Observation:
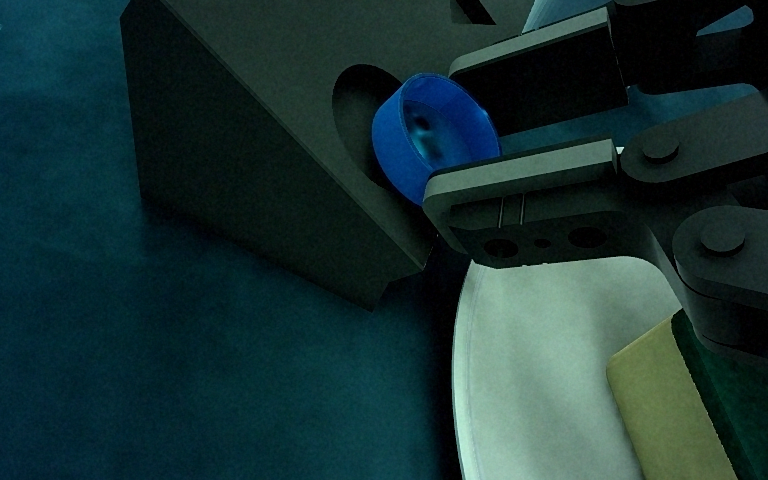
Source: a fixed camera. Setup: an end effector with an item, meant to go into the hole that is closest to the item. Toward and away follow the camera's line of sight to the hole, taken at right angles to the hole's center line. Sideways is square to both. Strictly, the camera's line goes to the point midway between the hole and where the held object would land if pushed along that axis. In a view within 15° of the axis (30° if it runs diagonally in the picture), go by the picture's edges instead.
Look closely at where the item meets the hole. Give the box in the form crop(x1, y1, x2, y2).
crop(200, 20, 540, 360)
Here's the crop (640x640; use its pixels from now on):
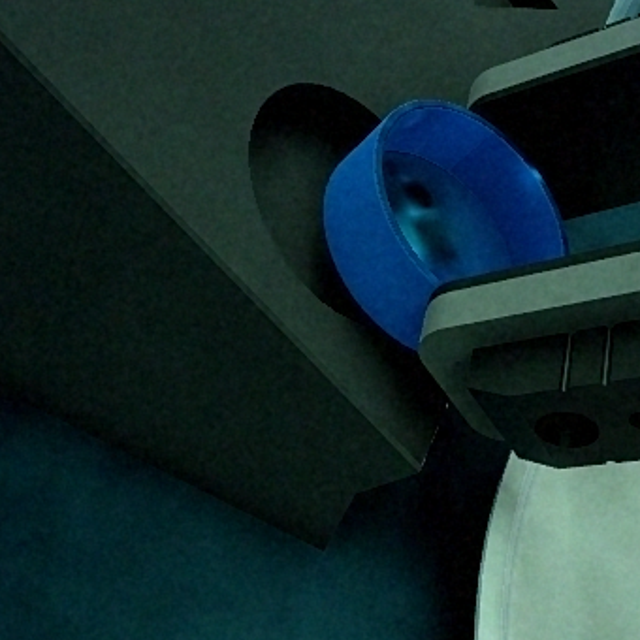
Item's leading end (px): [422, 252]
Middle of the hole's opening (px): [353, 204]
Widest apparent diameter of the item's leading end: 240 px
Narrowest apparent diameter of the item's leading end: 155 px
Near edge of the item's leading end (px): [352, 298]
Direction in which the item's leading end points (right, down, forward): [-0.56, 0.36, 0.75]
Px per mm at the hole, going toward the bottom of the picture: 8.1
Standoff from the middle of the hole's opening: 3.7 mm
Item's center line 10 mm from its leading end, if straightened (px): [483, 219]
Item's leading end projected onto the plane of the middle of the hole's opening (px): [401, 263]
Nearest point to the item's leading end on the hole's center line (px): [373, 191]
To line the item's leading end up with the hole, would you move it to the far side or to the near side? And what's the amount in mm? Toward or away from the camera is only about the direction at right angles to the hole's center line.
2.8 mm to the near side
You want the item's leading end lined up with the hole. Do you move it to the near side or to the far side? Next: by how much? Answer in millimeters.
2.8 mm to the near side
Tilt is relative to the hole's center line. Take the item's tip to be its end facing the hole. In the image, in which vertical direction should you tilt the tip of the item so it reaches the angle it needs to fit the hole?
Up
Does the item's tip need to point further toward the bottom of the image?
No
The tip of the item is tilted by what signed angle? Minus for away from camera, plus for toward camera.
-4°
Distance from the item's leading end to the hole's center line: 9.9 mm
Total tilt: 9 degrees
